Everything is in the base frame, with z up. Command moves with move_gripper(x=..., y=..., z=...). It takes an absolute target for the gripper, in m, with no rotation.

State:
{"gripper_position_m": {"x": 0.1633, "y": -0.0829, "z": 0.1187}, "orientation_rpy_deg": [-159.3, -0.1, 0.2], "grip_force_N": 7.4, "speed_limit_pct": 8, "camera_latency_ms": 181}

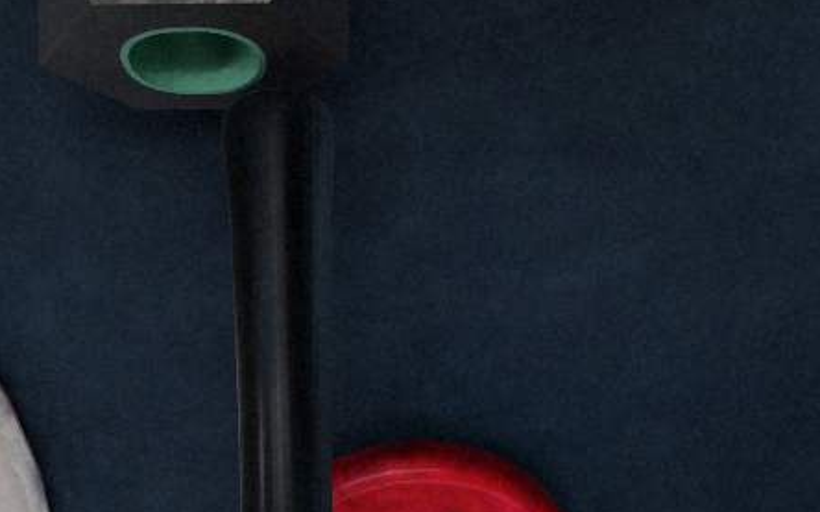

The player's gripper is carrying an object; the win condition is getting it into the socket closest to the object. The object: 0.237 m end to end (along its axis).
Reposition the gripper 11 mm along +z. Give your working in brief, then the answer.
Now at {"x": 0.1633, "y": -0.0829, "z": 0.1187}
Move by {"x": 0.0000, "y": 0.0000, "z": 0.0110}
x: 0.1633 + 0.0000 = 0.1633
y: -0.0829 + 0.0000 = -0.0829
z: 0.1187 + 0.0110 = 0.1297
=> move_gripper(x=0.1633, y=-0.0829, z=0.1297)
